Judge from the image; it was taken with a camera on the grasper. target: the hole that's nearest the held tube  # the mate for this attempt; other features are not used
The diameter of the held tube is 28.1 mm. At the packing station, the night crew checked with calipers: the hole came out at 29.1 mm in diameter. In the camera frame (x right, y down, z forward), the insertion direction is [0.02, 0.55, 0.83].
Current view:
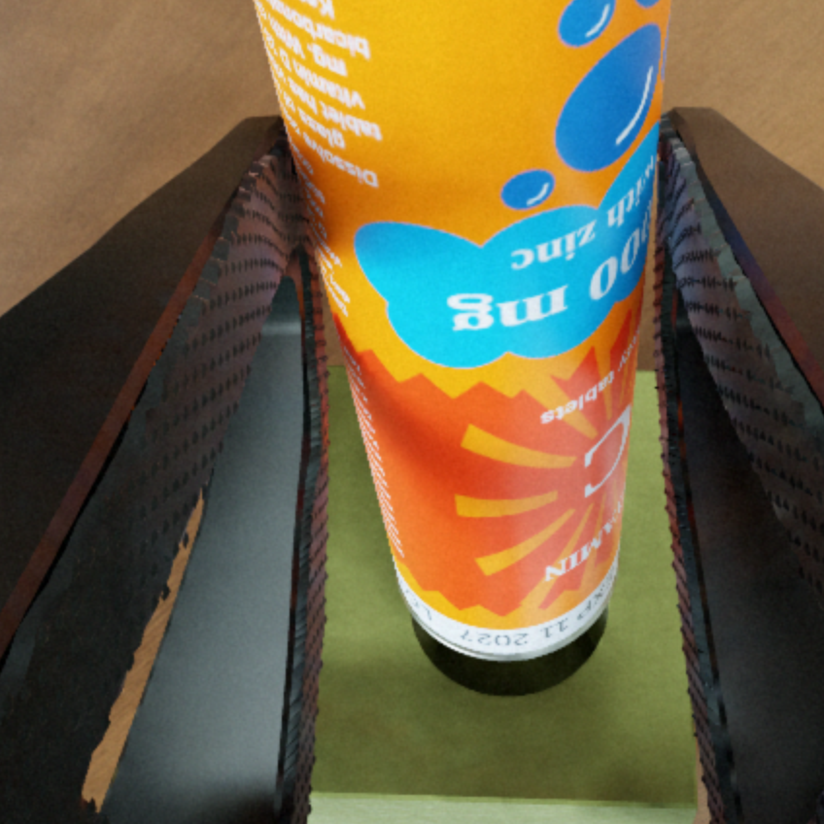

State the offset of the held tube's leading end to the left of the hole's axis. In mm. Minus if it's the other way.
-0.2
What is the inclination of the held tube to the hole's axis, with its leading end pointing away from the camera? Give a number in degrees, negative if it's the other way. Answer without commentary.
-1
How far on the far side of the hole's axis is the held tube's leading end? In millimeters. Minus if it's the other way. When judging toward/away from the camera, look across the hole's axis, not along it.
-5.6
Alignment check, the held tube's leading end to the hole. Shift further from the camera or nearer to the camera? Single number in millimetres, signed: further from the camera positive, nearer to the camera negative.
5.6
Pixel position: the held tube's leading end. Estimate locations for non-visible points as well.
(507, 554)
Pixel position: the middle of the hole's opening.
(509, 598)
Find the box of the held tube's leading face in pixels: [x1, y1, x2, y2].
[394, 457, 619, 662]
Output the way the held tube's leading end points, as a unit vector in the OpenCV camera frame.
[0.03, 0.57, 0.82]
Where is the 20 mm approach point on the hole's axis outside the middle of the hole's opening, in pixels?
(504, 539)
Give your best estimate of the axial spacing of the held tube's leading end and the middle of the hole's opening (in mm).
27.6 mm
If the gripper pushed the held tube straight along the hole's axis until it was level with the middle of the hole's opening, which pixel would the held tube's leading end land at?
(513, 635)
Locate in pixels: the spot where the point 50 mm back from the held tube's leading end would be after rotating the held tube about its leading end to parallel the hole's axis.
(488, 320)
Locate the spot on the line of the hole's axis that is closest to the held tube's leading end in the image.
(502, 513)
